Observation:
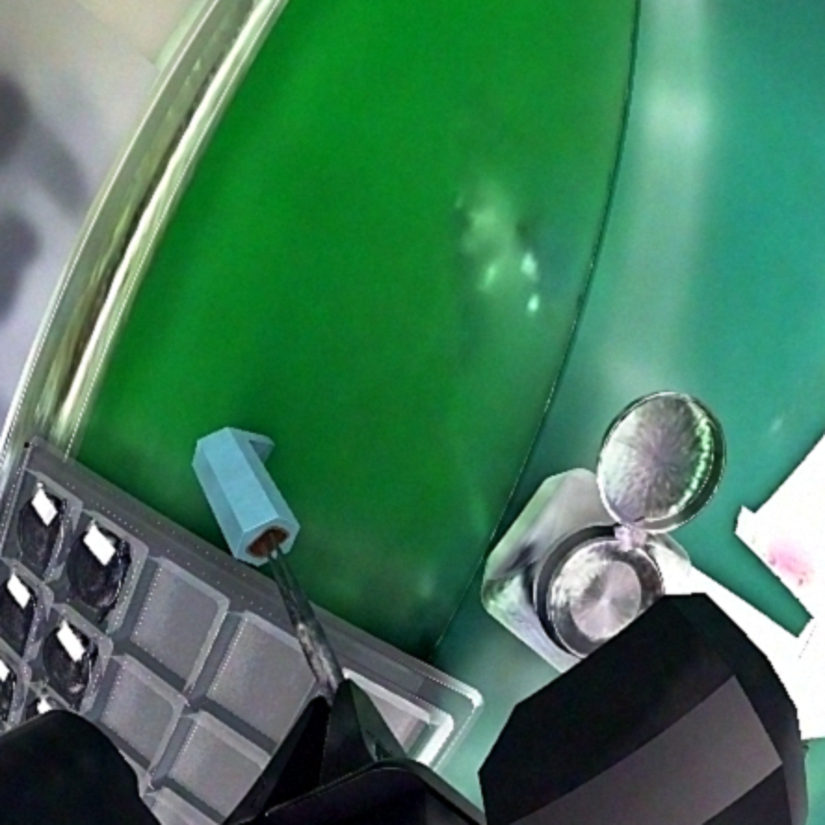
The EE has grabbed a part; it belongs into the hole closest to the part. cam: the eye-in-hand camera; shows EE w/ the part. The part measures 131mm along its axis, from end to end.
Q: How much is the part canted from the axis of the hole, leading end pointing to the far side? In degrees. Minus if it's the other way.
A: -5

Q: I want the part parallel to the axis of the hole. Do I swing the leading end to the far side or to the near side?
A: Far side

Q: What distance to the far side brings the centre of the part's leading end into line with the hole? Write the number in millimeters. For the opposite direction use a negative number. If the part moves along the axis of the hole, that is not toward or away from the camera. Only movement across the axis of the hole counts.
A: 4

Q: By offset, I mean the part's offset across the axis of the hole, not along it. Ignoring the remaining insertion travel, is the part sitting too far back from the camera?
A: No.

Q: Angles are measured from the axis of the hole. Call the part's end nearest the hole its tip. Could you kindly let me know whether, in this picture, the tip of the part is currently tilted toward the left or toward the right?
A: The tip is tilted toward the right.

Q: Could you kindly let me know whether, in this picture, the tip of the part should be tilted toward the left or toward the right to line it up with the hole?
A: The tip should be tilted toward the left.

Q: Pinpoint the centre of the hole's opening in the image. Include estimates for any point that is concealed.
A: x=267, y=542

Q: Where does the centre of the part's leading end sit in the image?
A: x=267, y=538

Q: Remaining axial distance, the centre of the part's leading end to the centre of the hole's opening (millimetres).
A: 1 mm

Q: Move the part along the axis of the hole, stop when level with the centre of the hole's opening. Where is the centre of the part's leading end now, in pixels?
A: x=266, y=536
